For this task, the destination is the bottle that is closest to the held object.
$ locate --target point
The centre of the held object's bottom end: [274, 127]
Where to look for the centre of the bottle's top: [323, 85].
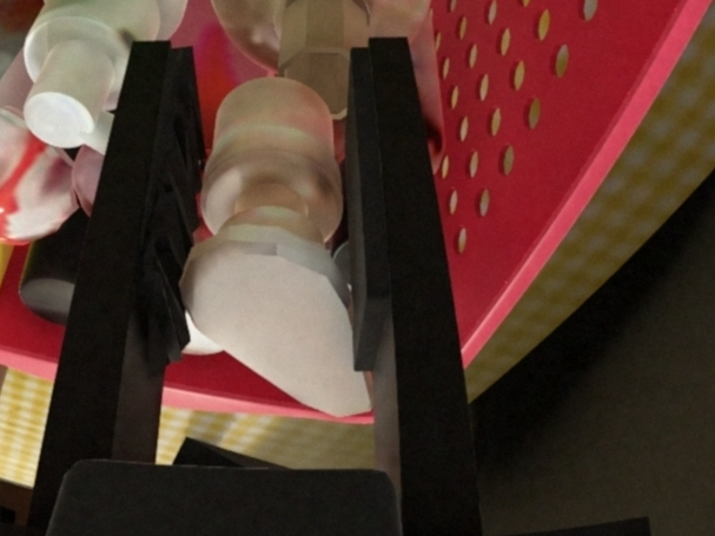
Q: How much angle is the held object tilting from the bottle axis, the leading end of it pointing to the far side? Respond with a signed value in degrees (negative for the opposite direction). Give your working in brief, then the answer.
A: Leading end at [274, 127]
30 mm back along its center line: [265, 226]
If it were straight, that would be at [262, 242]
The difference has a component of 14.8 px to the near side
At about 3.74 px/mm, that's 14.8 / 3.74 = 4.0 mm
Its tail end leans asin(4.0 / 30) = 8° that way, so its leading end points to the far side
Final answer: 8
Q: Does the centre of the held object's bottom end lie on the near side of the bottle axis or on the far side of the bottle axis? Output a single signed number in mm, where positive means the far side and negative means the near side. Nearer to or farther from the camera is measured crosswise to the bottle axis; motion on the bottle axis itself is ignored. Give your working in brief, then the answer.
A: Leading end at [274, 127], bottle at [323, 85]
Gap along the axis ≈ 7.7 mm
Pushed straight on, it lands at [276, 103]
Its miss has a component of 20.7 px to the far side
Scale that way ≈ 3.75 px/mm
Offset = 20.7 / 3.75 = 5.5 mm
Final answer: 5.5
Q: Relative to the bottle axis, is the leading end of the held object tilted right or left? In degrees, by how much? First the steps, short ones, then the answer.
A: Leading end at [274, 127]
30 mm back along its center line: [265, 226]
If it were straight, that would be at [262, 242]
The difference has a component of 2.5 px right
At about 5.83 px/mm, that's 2.5 / 5.83 = 0.4 mm
Its tail end leans asin(0.4 / 30) = 1° that way, so its leading end points left
Final answer: 1° left
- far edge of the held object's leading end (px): [272, 173]
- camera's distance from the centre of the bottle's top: 15.5 cm
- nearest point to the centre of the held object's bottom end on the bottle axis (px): [322, 109]
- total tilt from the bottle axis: 8°
